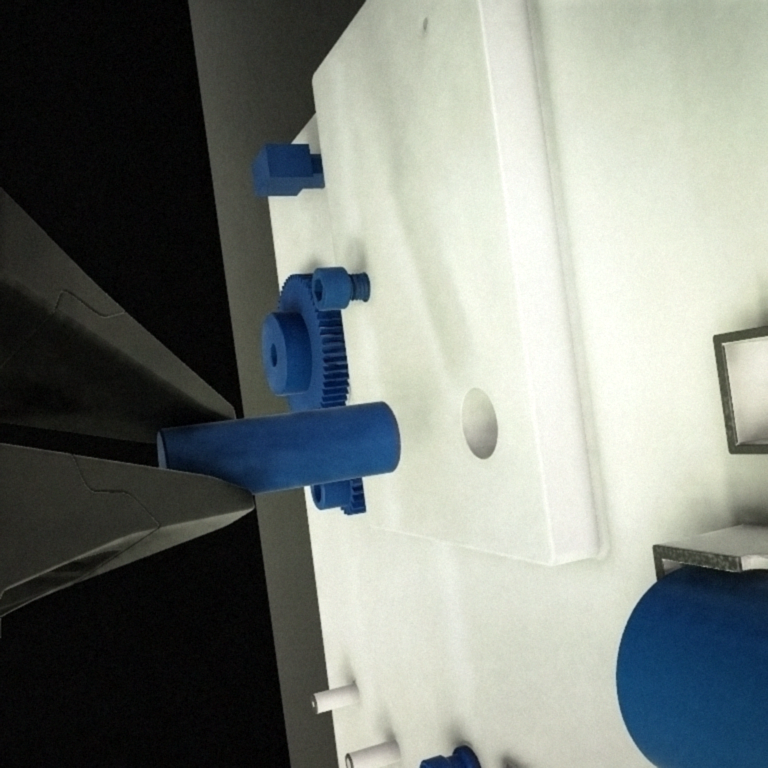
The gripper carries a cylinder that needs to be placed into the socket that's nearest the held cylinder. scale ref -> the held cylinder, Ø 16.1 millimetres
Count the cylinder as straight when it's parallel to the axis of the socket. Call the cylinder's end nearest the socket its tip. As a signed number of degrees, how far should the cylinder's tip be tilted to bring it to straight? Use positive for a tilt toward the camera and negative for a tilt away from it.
-2°

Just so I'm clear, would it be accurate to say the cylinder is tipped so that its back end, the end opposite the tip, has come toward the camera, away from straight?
No

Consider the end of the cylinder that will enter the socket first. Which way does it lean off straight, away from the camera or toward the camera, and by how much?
Toward the camera, 2°
